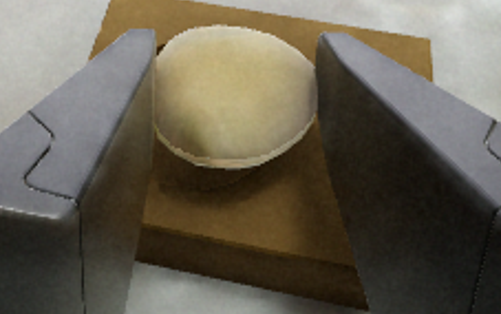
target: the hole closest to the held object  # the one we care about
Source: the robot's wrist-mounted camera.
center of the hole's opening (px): [202, 108]
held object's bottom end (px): [230, 109]
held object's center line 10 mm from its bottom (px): [233, 65]
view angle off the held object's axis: 42°
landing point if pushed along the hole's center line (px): [227, 131]

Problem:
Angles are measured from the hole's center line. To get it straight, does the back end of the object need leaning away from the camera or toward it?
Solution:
Toward the camera

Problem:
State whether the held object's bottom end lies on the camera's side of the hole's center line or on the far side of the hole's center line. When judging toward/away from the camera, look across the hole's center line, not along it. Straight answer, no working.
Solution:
camera's side
